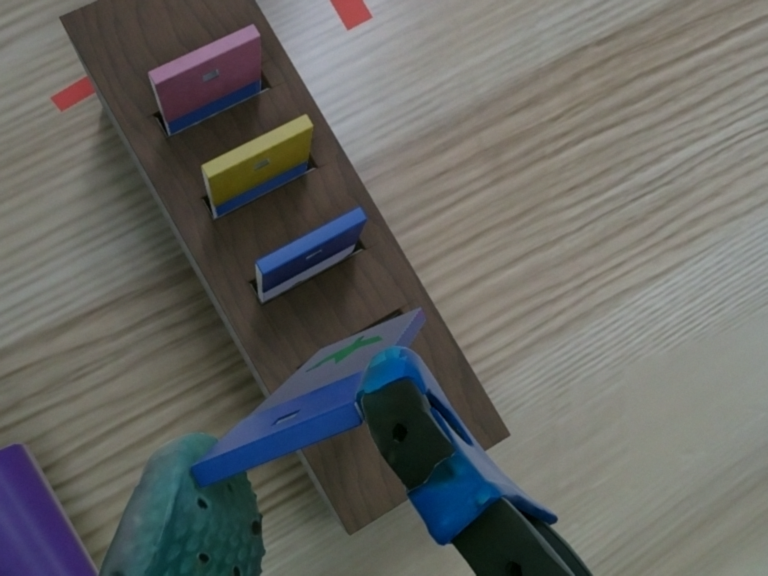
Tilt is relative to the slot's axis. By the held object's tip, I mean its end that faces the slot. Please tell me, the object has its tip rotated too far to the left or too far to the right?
Too far to the right.

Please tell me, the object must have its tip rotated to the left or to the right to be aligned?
To the left.

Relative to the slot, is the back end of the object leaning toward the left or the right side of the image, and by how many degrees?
Toward the left side, 17 degrees

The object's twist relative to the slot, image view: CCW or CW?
CW

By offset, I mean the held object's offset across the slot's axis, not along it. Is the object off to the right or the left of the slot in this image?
The right

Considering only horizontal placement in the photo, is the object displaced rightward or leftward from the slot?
It's displaced rightward.

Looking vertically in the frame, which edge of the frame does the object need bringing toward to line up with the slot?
The bottom edge

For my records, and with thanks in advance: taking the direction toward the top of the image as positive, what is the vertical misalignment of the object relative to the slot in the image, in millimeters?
+2.2 mm

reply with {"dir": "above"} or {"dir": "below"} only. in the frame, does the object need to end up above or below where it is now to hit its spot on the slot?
{"dir": "below"}

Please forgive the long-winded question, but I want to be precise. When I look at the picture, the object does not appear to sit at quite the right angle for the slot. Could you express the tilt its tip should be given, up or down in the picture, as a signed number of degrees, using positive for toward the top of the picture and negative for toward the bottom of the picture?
-19°
